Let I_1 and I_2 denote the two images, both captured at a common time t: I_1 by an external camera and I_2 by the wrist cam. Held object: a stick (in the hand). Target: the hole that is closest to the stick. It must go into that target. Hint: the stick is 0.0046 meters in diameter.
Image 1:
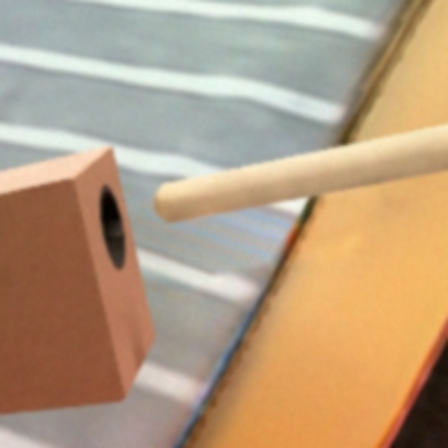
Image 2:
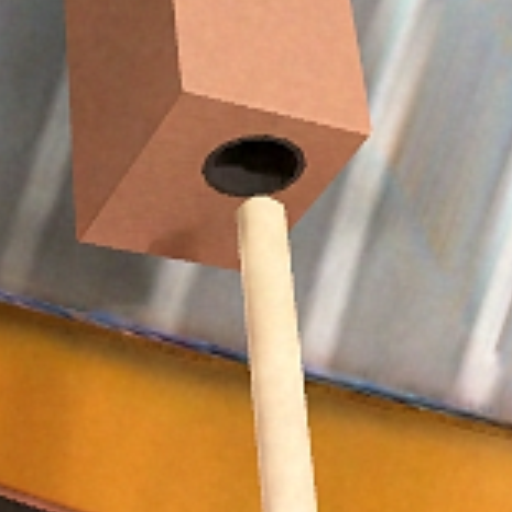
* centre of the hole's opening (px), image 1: (113, 227)
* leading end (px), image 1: (157, 205)
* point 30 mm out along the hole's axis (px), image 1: (391, 172)
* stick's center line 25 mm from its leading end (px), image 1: (398, 157)
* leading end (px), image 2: (259, 203)
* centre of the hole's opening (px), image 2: (254, 167)
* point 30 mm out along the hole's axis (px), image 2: (286, 434)
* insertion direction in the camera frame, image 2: [-0.13, -0.83, 0.54]
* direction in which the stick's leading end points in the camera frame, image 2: [-0.11, -0.83, 0.55]
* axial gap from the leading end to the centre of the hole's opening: 5.8 mm
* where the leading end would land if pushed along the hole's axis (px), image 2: (254, 155)
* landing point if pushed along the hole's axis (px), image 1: (108, 215)
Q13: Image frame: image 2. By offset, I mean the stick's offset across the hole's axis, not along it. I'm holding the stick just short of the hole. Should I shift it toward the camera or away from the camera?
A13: I should shift it away from the camera.
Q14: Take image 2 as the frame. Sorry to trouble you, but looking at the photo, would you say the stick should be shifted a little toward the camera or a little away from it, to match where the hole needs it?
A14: away
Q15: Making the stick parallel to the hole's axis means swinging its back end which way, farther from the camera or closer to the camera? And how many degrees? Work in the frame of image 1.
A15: farther, 1°
